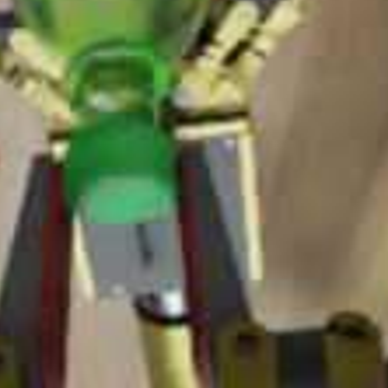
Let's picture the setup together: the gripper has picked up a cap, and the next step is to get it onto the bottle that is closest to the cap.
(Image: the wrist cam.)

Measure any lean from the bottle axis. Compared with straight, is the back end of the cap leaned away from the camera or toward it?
Away from the camera
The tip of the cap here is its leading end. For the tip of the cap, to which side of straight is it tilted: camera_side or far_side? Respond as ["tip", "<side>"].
["tip", "camera_side"]
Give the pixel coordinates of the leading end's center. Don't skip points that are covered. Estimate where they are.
x=118, y=146
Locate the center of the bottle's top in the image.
x=117, y=117
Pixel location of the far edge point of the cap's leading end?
x=119, y=171
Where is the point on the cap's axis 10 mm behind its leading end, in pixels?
x=120, y=179
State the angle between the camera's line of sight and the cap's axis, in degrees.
59.4
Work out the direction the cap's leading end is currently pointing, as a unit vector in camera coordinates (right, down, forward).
[-0.06, -0.86, 0.51]
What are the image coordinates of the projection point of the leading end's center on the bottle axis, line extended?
x=118, y=147
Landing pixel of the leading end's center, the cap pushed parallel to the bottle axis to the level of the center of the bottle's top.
x=117, y=116
